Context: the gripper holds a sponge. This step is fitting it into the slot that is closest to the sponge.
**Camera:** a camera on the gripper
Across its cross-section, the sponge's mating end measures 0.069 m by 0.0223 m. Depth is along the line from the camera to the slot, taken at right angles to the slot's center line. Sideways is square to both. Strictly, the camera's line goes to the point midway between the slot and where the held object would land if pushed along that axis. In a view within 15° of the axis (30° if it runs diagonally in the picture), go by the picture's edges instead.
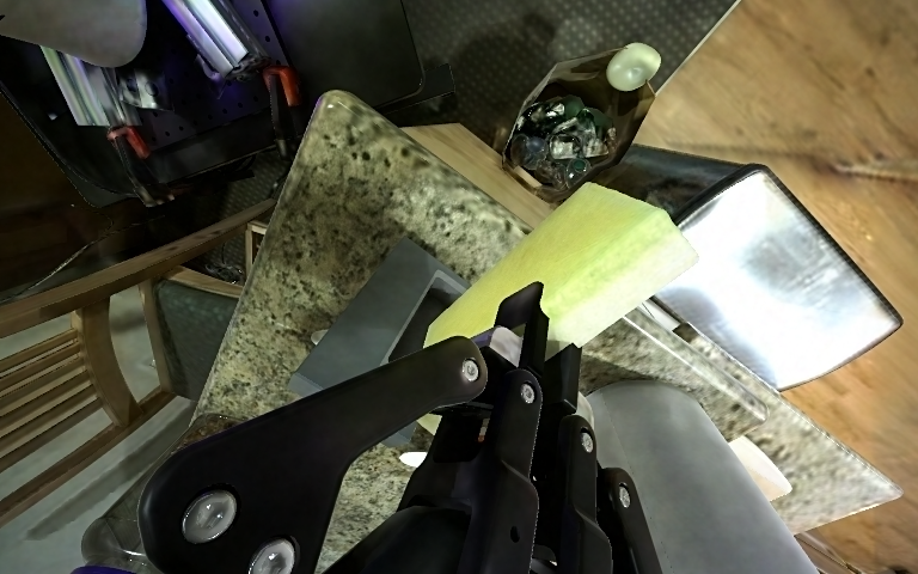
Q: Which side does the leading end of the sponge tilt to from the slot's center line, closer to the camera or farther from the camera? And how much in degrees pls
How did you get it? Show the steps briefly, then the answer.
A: Leading end at (433, 375)
50 mm back along its center line: (507, 314)
If it were straight, that would be at (491, 342)
The difference has a component of 38.9 px farther from the camera
At about 1.71 px/mm, that's 38.9 / 1.71 = 22.7 mm
Its tail end leans asin(22.7 / 50) = 27° that way, so its leading end points closer to the camera
=> 27 degrees closer

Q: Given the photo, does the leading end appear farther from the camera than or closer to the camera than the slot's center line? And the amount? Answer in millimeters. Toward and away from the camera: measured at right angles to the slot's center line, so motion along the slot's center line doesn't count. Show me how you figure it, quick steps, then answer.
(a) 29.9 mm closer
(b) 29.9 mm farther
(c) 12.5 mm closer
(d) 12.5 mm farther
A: Leading end at (433, 375), slot at (430, 324)
Gap along the axis ≈ 19.5 mm
Pushed straight in, it lands at (417, 384)
Its miss has a component of 44.9 px closer to the camera
Scale that way ≈ 1.5 px/mm
Offset = 44.9 / 1.5 = 29.9 mm
=> a

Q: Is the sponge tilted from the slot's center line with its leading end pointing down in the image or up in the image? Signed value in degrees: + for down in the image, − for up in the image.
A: 5

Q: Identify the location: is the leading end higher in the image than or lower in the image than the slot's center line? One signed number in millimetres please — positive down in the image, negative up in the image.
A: 23.6

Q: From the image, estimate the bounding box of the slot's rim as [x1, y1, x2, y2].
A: [385, 275, 465, 385]

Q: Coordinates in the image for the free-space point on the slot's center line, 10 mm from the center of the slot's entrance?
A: (438, 318)

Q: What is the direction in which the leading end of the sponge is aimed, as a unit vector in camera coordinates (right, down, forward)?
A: [-0.69, 0.64, 0.33]

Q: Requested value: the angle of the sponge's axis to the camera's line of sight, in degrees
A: 57

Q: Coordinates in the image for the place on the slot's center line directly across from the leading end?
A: (445, 312)
